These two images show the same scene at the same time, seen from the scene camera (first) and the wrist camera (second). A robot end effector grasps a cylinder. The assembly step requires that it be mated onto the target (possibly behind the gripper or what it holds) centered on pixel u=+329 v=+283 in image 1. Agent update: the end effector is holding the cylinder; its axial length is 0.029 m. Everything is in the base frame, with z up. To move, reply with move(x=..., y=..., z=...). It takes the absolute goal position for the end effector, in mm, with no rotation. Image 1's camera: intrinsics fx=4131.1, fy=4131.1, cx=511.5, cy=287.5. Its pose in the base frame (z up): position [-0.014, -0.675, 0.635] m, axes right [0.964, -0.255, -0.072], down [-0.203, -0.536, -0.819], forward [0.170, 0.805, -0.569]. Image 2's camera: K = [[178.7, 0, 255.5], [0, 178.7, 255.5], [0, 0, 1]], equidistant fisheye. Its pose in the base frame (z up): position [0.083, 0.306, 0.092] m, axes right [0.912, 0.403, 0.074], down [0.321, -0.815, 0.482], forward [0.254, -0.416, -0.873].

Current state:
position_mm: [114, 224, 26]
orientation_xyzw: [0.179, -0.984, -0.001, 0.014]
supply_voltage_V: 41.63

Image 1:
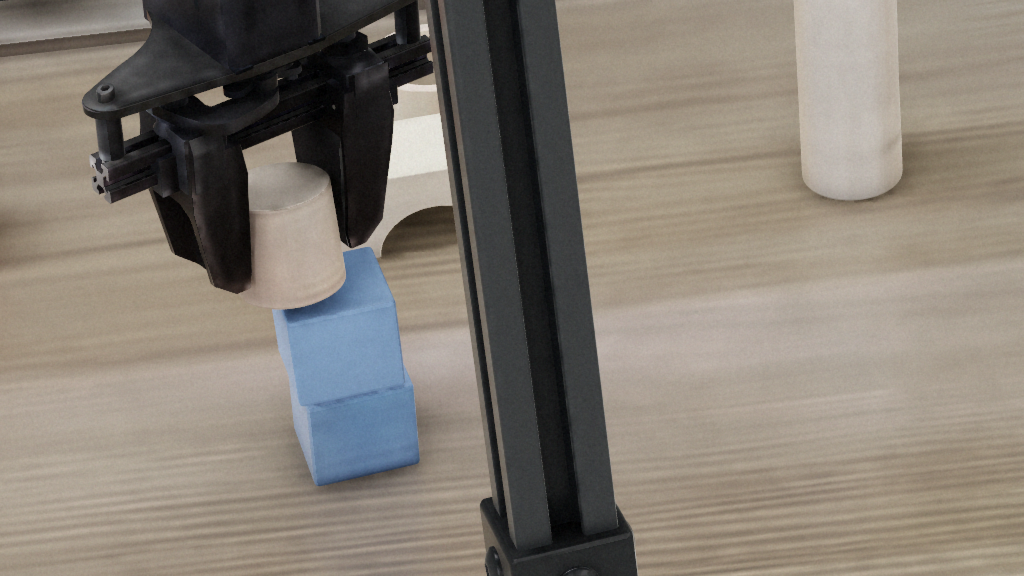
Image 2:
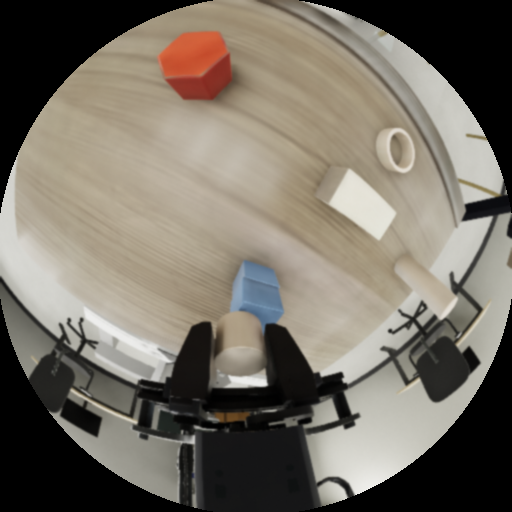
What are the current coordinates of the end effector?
[114, 224, 26]

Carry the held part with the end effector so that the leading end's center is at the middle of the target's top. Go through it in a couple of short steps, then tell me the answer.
Now at [114, 224, 26]
Move by [11, 4, -5]
x: 114 + 11 = 125
y: 224 + 4 = 228
z: 26 - 5 = 21
Final answer: move(x=125, y=228, z=21)

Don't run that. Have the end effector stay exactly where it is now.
move(x=114, y=224, z=26)
